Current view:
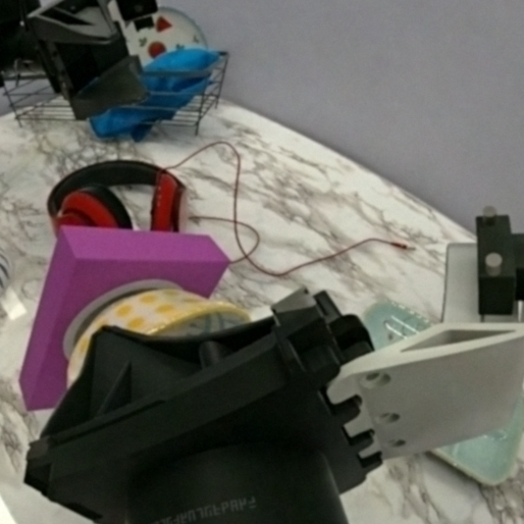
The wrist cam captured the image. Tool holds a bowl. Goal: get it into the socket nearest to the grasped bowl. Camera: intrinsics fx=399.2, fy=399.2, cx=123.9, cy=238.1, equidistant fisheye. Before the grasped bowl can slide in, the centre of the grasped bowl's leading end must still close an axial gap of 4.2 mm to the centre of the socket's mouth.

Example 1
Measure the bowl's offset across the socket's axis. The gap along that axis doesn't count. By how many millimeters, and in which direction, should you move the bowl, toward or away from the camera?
12.6 mm away from the camera

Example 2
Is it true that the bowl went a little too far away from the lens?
No
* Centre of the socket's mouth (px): [128, 330]
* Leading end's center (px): [123, 326]
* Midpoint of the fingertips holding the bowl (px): [126, 327]
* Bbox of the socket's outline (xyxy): [73, 287, 180, 365]
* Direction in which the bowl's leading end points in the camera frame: [-0.46, -0.54, 0.70]
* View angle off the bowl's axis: 55 deg
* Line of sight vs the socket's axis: 56 deg
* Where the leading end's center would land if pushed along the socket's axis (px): [121, 322]
